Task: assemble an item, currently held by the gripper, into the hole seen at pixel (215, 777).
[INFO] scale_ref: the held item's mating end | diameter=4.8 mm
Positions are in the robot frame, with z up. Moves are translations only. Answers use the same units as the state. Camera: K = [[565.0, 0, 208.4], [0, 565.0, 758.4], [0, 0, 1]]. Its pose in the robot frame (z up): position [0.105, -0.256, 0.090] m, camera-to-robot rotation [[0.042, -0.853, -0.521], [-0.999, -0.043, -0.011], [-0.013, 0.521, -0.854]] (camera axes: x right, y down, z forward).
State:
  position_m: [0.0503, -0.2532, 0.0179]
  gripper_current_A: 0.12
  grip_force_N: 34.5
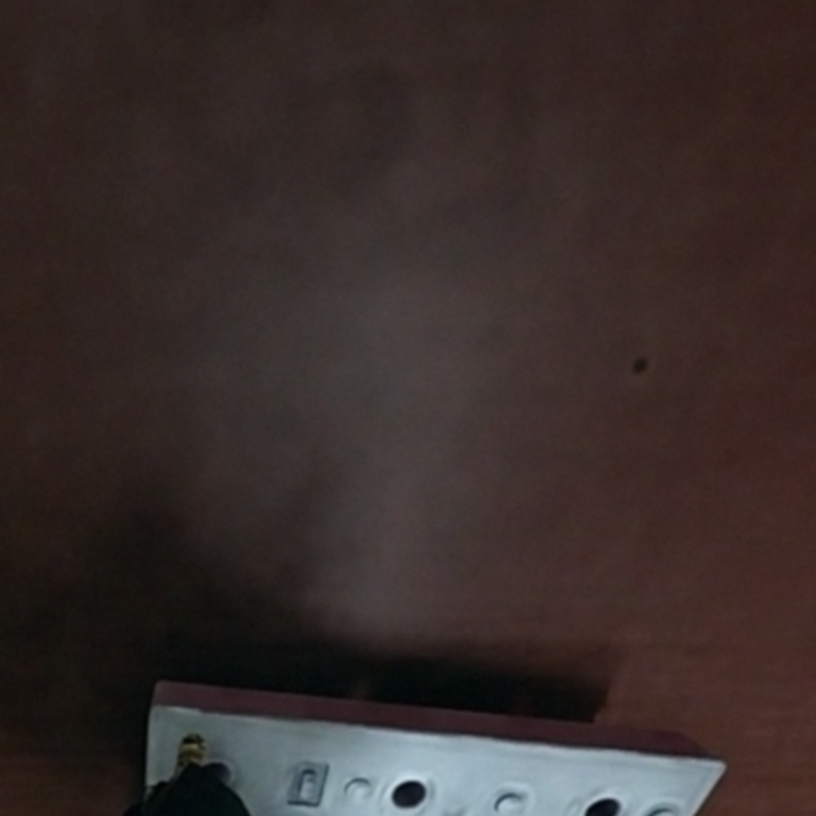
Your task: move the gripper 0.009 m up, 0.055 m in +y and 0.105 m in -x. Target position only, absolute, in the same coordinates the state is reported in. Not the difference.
[-0.0547, -0.1982, 0.0269]
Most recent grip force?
34.5 N
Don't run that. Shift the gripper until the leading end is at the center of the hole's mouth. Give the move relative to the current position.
[-0.0085, -0.0046, -0.0008]
